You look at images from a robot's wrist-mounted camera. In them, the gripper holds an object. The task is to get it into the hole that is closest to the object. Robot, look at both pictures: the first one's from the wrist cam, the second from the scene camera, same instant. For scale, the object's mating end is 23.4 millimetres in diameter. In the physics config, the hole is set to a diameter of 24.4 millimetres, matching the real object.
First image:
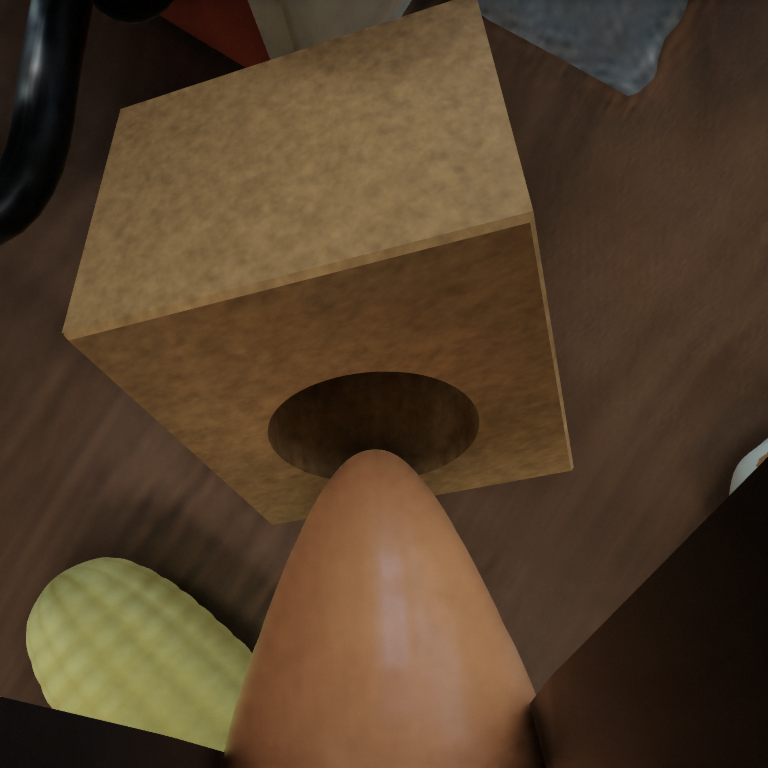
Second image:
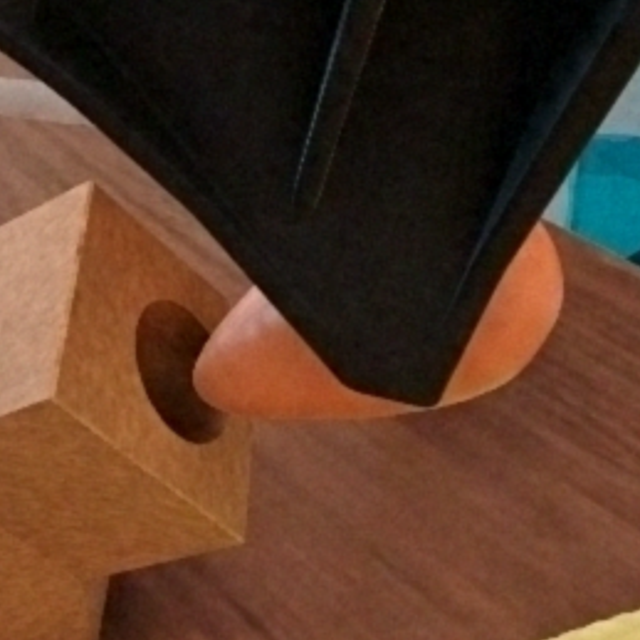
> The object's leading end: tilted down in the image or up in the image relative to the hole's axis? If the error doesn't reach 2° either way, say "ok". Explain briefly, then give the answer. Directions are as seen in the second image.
Leading end at (201, 387)
50 mm back along its center line: (487, 267)
If it were straight, that would be at (501, 285)
The difference has a component of 21.5 px up in the image
At about 7.49 px/mm, that's 21.5 / 7.49 = 2.9 mm
Its rear end leans asin(2.9 / 50) = 3° that way, so its leading end points down in the image
Final answer: down
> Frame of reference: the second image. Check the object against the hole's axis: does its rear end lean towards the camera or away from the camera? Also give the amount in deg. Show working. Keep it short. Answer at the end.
If it were straight, the object would be seen about 58° from end-on
It's seen about 55° from end-on
Its rear end leans 58 - 55 = 3° towards the camera, so its leading end points away from the camera
Final answer: towards, 3°
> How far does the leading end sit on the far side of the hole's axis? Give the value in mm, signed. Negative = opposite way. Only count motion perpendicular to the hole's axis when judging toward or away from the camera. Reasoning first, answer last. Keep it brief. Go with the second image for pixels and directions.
The second image: leading end at (201, 387), hole at (183, 370)
The first image: leading end at (373, 456), hole at (375, 433)
Let g be the gap along the axis, d the offset away from the second image's camera, and s the offset downward in the second image
s ≈ 3.5 mm
In the second image it looks 1.6 mm out along the axis: 0.84 g + 0.54 d - 0.01 s = 1.6
In the first image it looks -0.4 mm across the axis (right is positive): 0.85 d - 0.53 s = -0.4
Solving: g = 0.8 mm, d = 1.7 mm
Final answer: 1.7
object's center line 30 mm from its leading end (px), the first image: (388, 730)
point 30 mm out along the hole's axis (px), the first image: (392, 717)
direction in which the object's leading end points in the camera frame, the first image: [-0.05, -0.78, 0.63]
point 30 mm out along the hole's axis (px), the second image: (348, 311)
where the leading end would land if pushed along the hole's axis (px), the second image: (197, 389)
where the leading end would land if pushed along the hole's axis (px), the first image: (373, 450)
